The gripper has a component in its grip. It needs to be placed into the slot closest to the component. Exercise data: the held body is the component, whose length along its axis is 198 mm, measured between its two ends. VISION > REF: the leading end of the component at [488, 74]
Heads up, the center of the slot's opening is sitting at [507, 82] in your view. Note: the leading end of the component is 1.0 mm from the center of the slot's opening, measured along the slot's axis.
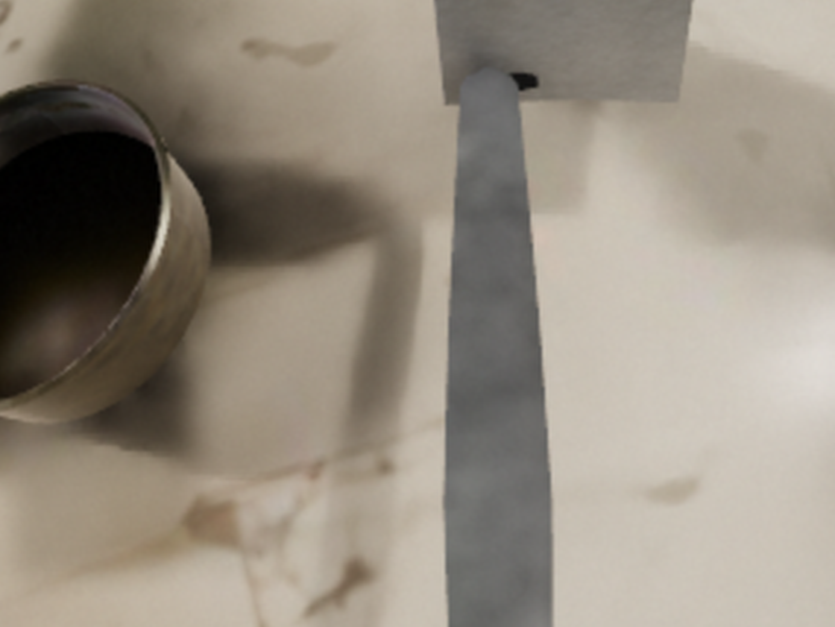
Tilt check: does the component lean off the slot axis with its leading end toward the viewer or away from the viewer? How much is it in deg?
toward, 2°
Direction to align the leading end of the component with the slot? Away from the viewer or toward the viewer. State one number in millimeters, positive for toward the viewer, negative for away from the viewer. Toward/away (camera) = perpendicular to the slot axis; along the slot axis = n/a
-2.9
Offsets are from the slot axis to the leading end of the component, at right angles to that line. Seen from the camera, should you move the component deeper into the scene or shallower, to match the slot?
Deeper
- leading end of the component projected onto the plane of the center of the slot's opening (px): [488, 72]
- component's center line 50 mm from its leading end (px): [492, 240]
